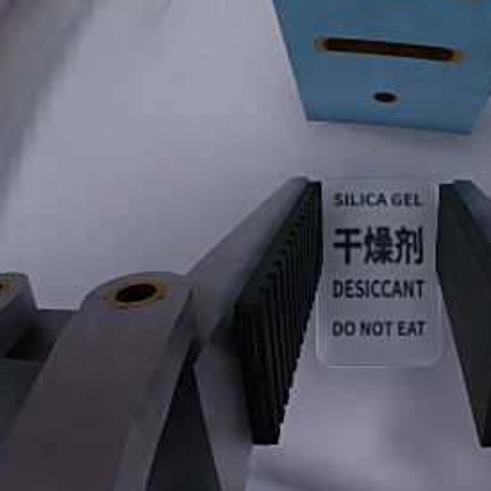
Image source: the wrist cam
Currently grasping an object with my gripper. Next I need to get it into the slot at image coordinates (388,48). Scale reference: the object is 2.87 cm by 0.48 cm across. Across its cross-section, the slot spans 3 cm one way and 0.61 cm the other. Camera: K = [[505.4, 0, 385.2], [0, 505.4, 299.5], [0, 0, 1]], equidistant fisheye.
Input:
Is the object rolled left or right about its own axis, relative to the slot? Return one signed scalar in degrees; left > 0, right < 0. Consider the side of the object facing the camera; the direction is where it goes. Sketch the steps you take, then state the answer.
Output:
Across its leading end, its midline runs from (323, 177) to (432, 177)
Matched to the slot, that would run from (323, 177) to (432, 177)
So it's rolled about 0°
Answer: 0
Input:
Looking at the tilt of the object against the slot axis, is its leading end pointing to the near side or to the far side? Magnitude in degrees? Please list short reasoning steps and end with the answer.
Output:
If it were straight, the object would be seen about 73° from end-on
It's seen about 69° from end-on
Its tail end leans 73 - 69 = 4° to the near side, so its leading end points to the far side
Answer: Far side, 4 degrees
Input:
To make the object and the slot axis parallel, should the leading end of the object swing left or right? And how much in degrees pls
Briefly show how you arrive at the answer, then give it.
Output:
Leading end at (378, 176)
30 mm back along its center line: (378, 300)
If it were straight, that would be at (366, 300)
The difference has a component of 11.6 px right
At about 4.32 px/mm, that's 11.6 / 4.32 = 2.7 mm
Its tail end leans asin(2.7 / 30) = 5° that way, so its leading end points left
Answer: Right, 5 degrees
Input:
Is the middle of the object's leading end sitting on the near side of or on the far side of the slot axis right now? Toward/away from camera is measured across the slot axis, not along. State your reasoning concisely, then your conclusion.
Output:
Leading end at (378, 176), slot at (388, 48)
Gap along the axis ≈ 26.0 mm
Pushed straight in, it lands at (387, 82)
Its miss has a component of 32.9 px to the far side
Scale that way ≈ 1.96 px/mm
Offset = 32.9 / 1.96 = 16.8 mm
Answer: Far side
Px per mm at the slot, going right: 4.5
